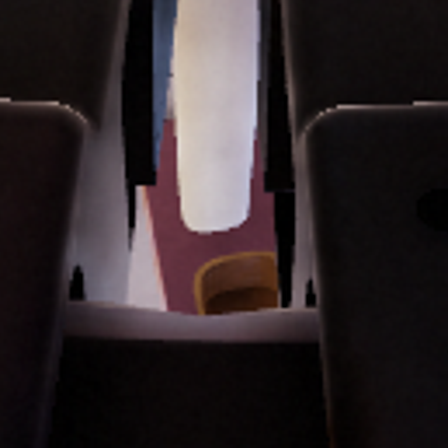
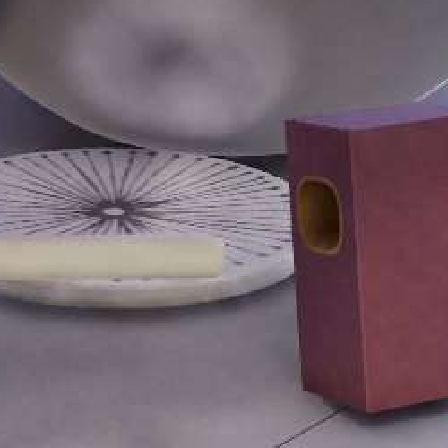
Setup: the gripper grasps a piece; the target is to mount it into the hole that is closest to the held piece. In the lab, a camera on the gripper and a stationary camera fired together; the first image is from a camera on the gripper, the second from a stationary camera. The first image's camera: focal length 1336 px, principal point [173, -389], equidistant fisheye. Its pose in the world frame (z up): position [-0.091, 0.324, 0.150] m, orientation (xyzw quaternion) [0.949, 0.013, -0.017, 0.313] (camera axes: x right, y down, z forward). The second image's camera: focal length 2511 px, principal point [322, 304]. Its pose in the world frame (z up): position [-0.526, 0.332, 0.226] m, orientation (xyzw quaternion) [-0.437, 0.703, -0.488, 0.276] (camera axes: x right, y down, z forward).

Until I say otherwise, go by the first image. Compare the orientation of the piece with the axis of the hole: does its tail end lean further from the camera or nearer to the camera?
Nearer
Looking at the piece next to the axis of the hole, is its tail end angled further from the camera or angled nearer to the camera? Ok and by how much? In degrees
Nearer, 7°
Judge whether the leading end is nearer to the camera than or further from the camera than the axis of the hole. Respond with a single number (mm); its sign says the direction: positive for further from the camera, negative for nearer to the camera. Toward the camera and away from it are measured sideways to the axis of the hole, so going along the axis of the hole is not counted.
3.0
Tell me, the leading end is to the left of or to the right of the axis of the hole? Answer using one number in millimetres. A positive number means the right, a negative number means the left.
-5.6
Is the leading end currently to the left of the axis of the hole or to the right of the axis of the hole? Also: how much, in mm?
Left, 5.6 mm
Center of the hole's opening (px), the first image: [246, 292]
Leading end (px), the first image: [214, 208]
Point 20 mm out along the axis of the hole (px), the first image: [247, 245]
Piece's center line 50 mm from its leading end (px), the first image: [213, 79]
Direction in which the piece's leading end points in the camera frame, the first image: [0.03, 0.73, 0.69]
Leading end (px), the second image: [214, 255]
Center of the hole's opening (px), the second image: [319, 215]
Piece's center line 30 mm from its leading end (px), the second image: [84, 260]
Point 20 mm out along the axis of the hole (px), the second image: [237, 228]
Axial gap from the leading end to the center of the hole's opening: 28.5 mm
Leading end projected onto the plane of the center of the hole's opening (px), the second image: [332, 236]
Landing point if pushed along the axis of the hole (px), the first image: [216, 278]
